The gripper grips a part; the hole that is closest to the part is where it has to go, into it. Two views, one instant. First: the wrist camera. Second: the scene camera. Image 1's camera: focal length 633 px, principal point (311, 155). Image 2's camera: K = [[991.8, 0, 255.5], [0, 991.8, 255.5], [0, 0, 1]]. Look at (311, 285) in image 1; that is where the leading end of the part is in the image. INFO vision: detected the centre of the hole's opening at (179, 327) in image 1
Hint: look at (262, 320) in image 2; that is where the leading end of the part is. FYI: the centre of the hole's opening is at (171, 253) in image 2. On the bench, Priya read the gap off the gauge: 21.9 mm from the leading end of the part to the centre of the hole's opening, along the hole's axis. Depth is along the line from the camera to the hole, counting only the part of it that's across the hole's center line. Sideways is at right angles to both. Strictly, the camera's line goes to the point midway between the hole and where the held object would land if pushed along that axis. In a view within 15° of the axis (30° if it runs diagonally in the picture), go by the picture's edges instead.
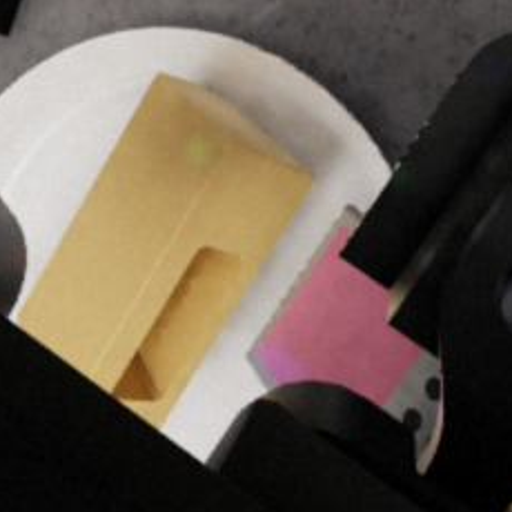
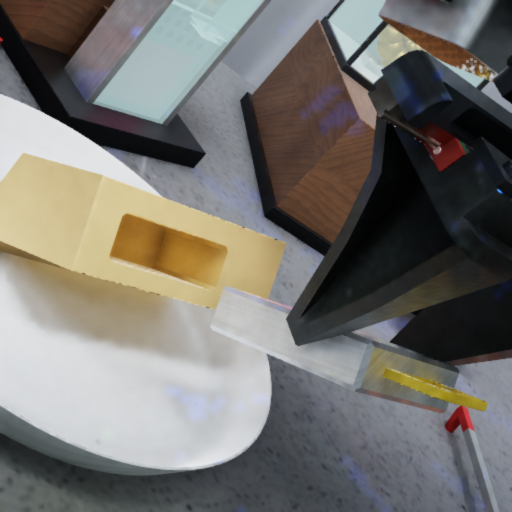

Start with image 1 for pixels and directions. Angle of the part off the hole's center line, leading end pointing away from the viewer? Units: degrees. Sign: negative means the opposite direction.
-1

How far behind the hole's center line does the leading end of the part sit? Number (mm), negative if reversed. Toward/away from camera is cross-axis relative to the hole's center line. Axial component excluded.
-4.1

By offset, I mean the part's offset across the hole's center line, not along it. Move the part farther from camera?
Yes
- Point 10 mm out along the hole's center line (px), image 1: (193, 350)
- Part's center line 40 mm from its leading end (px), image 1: (408, 394)
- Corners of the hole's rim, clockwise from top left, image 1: (201, 244), (248, 257), (159, 402), (107, 398)
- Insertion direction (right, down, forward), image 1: [-0.54, -0.43, 0.72]
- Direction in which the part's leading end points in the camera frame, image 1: [-0.53, -0.45, 0.72]
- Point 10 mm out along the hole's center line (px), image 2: (189, 259)
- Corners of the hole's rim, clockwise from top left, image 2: (124, 211), (229, 247), (214, 291), (107, 260)
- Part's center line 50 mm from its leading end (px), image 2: (364, 361)
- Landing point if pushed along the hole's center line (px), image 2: (223, 305)
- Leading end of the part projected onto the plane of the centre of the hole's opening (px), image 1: (270, 242)

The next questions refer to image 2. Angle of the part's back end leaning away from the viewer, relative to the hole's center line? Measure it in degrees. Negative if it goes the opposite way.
-1
